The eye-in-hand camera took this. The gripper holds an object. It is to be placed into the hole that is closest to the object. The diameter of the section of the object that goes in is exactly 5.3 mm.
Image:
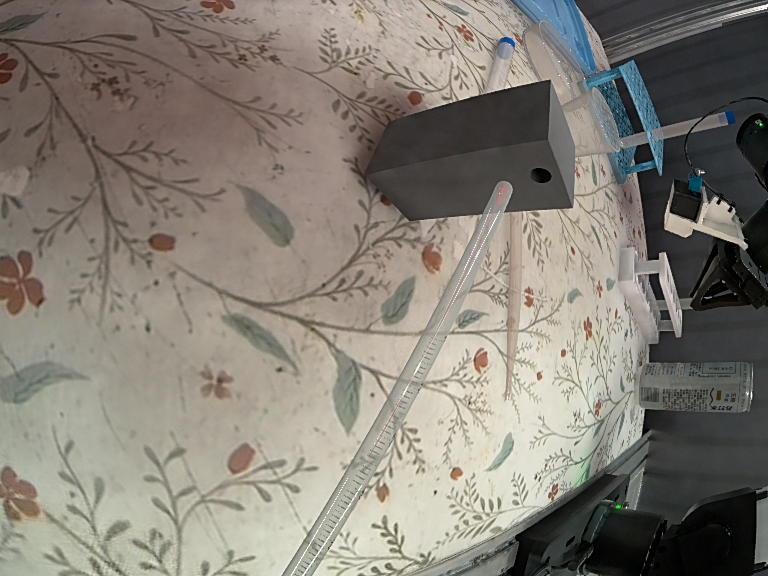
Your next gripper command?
Swing the object's tail end 8 degrees to the right and 10 degrees further from the camera, pivoting on its leading end. Move the object 1.0 cm to the right and 0.3 cm nearer to the camera. Then guide it straight in.
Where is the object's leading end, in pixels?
(506, 184)
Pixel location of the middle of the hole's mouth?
(540, 175)
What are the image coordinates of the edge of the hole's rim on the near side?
(542, 168)
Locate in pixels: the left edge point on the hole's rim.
(529, 173)
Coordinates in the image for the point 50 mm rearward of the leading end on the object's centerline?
(442, 320)
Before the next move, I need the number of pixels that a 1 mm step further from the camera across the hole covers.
2.2
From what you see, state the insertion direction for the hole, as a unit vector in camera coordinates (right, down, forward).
[0.31, -0.89, 0.32]
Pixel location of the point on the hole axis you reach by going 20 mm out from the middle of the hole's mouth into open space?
(533, 230)
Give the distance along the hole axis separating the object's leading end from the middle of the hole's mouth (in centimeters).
0.3 cm
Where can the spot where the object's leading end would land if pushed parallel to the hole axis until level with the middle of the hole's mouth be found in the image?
(507, 176)
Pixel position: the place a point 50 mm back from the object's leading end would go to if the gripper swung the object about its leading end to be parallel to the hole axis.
(470, 342)
